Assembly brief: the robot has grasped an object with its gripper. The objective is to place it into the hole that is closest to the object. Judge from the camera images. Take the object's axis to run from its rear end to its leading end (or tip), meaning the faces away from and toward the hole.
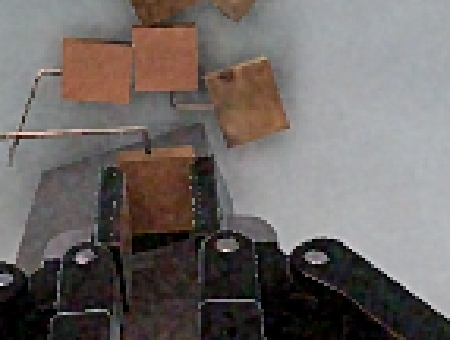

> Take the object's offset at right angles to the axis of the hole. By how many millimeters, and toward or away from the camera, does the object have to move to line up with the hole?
3 mm away from the camera.

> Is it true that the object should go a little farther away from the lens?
Yes

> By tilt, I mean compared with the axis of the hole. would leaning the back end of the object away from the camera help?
yes

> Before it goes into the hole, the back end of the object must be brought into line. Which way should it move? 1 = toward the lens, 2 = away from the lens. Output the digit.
2

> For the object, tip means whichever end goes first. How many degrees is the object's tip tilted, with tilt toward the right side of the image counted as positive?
-13°

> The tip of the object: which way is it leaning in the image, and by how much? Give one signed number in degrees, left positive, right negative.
13°
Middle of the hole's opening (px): (150, 240)
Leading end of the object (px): (164, 226)
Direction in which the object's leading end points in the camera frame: [0.12, 0.92, 0.38]
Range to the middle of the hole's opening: 21.9 cm
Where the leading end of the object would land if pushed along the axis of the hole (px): (169, 239)
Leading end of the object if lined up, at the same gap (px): (145, 227)
